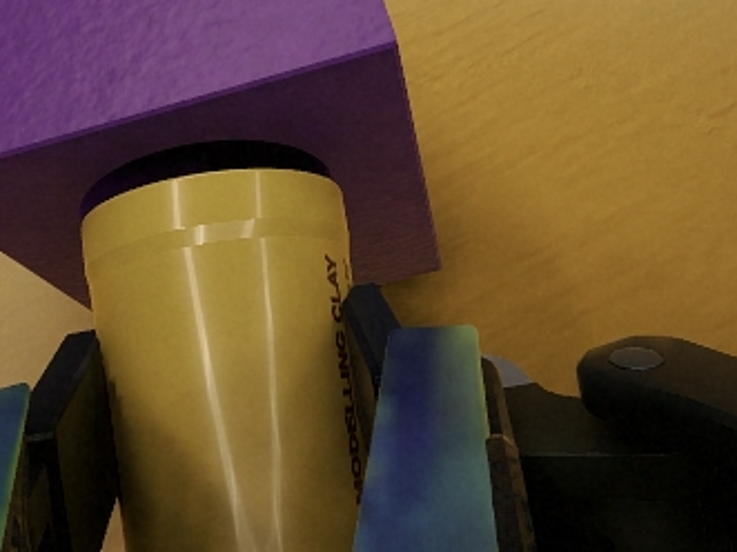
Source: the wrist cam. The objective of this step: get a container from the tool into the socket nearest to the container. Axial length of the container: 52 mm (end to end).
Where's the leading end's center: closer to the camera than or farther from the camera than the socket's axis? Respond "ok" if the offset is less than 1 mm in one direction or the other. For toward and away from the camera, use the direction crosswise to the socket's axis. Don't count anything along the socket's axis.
Closer

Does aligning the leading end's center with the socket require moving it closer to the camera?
No

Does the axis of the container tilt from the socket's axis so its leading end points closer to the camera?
Yes

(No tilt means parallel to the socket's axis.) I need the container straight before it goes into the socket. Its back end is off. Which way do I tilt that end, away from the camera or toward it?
Toward the camera.

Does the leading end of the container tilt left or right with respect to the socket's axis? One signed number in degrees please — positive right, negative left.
1

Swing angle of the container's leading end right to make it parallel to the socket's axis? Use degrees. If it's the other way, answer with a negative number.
-1

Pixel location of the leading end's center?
x=214, y=213

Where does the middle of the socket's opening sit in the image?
x=209, y=205

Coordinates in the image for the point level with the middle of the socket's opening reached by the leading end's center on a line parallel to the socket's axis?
x=208, y=178

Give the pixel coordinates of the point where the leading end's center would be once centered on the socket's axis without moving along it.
x=214, y=239

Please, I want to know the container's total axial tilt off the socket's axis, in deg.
8°
